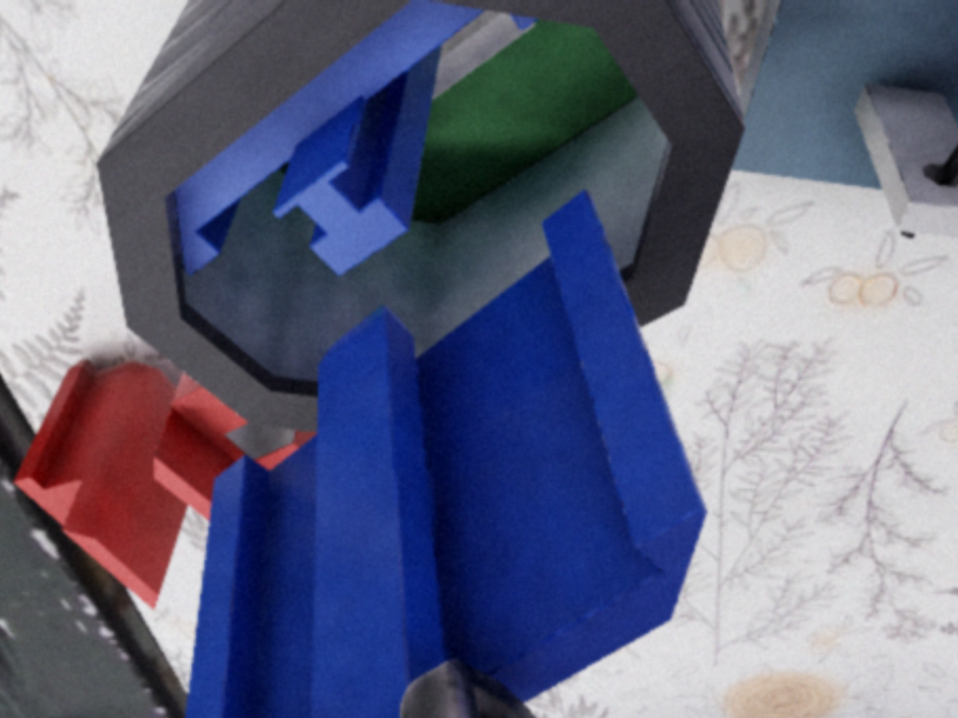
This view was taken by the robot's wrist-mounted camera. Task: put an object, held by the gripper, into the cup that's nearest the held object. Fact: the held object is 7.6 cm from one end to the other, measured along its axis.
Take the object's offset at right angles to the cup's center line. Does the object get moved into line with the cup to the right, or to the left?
left

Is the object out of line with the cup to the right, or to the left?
right

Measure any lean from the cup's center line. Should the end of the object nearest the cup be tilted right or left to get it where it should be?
right

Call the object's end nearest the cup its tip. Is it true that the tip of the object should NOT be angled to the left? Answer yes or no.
yes

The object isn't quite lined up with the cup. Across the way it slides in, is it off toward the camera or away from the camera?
away

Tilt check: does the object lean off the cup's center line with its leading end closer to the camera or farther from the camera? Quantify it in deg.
Farther, 6 deg

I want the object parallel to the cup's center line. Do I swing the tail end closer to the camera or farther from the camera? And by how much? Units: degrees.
Farther, 6 deg

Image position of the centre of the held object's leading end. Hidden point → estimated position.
(397, 359)

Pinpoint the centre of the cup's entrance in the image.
(405, 238)

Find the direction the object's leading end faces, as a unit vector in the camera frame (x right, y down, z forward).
[-0.13, -0.70, 0.70]

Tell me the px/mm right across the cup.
6.9

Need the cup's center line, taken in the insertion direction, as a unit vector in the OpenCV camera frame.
[0.03, -0.76, 0.65]

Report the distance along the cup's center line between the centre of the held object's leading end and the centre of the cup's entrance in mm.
13.2 mm

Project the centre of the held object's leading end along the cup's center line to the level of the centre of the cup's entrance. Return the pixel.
(407, 302)

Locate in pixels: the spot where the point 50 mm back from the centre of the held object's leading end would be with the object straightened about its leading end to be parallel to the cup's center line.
(349, 650)
